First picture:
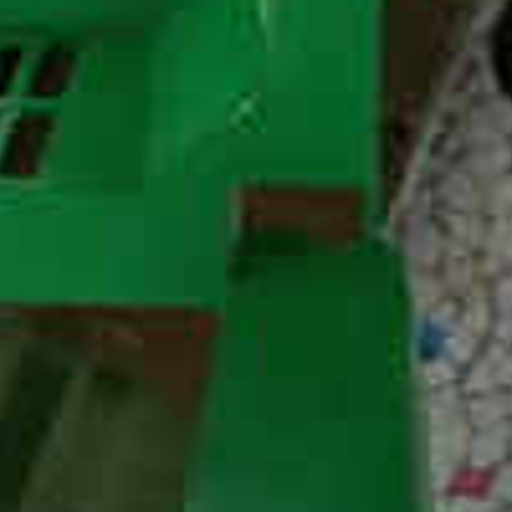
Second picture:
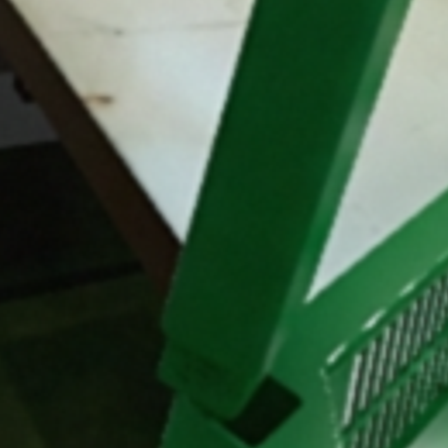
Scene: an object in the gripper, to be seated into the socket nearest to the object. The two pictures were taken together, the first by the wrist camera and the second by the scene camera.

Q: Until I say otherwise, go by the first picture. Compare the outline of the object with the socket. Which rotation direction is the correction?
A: Clockwise
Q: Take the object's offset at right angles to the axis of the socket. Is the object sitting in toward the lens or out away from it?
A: out
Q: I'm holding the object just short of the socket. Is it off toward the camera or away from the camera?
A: It's off away from the camera.
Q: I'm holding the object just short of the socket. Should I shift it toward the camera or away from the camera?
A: I should shift it toward the camera.
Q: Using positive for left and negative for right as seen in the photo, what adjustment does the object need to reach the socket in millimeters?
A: +4.5 mm
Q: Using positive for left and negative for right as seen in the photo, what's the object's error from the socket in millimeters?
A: -4.5 mm
